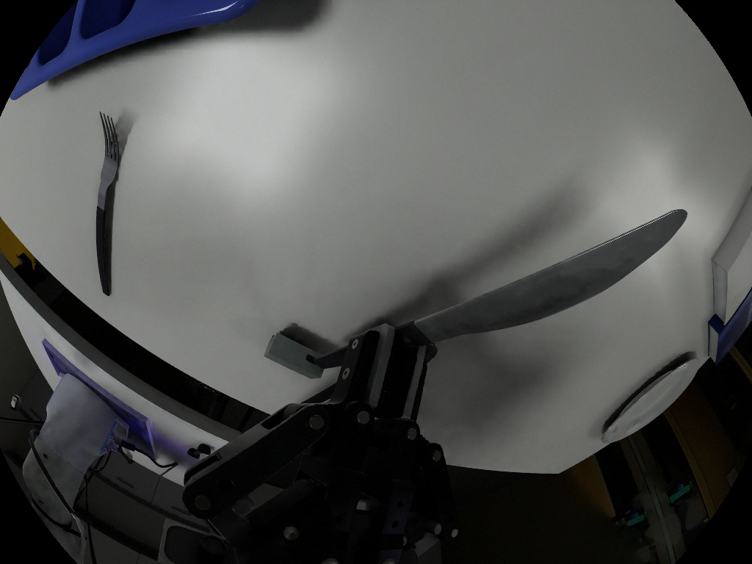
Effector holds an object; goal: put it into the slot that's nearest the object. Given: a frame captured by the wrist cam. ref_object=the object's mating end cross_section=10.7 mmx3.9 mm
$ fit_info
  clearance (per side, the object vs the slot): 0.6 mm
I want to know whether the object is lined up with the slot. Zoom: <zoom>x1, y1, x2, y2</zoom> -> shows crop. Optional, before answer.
<zoom>280, 330, 380, 430</zoom>
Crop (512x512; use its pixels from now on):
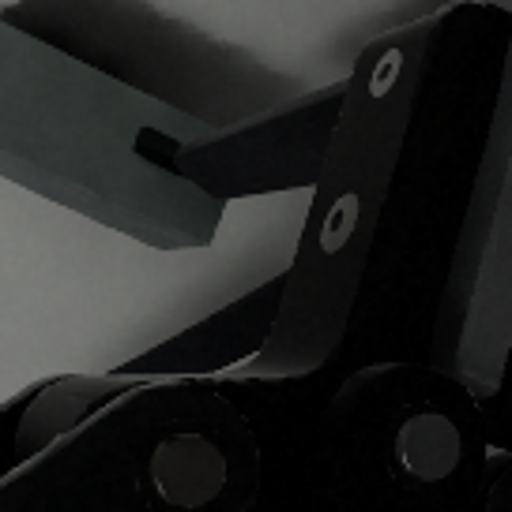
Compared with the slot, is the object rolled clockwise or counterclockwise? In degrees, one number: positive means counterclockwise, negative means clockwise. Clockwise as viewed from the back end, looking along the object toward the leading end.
-15
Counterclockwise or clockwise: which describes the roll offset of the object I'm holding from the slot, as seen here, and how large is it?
Clockwise, 15°.
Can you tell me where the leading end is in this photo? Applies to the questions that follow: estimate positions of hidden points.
(197, 174)
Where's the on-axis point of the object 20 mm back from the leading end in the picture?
(256, 159)
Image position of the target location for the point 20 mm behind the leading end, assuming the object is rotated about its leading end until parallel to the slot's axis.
(245, 162)
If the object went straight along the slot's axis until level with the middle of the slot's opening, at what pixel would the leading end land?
(178, 179)
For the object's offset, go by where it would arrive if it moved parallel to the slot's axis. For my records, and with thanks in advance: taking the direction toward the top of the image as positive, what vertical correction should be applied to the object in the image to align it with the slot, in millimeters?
+4 mm
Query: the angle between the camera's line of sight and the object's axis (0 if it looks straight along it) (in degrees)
24 degrees
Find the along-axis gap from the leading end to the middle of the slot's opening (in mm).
9 mm
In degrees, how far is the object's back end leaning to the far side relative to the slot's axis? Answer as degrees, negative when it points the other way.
+5
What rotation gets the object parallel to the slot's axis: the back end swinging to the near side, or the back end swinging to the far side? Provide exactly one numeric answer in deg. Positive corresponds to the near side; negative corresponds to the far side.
+5
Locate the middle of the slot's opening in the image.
(170, 155)
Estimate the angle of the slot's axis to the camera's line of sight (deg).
19 degrees
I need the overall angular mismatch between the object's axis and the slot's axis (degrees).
5 degrees
